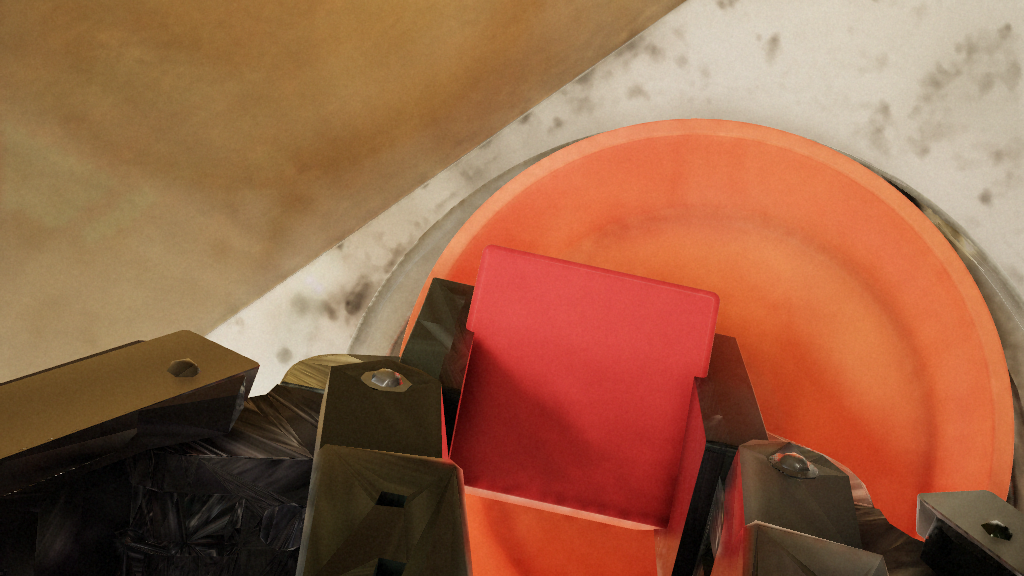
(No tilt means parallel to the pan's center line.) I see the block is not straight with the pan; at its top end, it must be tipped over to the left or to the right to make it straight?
It must be tipped to the left.
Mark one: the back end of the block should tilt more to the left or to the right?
left
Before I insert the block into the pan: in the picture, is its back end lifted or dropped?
Dropped
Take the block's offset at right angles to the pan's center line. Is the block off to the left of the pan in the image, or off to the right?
It's off to the left.
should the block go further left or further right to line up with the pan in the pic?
further right
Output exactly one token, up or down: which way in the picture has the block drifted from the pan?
down
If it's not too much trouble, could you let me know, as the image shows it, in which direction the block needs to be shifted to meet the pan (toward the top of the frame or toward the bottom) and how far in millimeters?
Toward the top of the frame, 1.0 mm
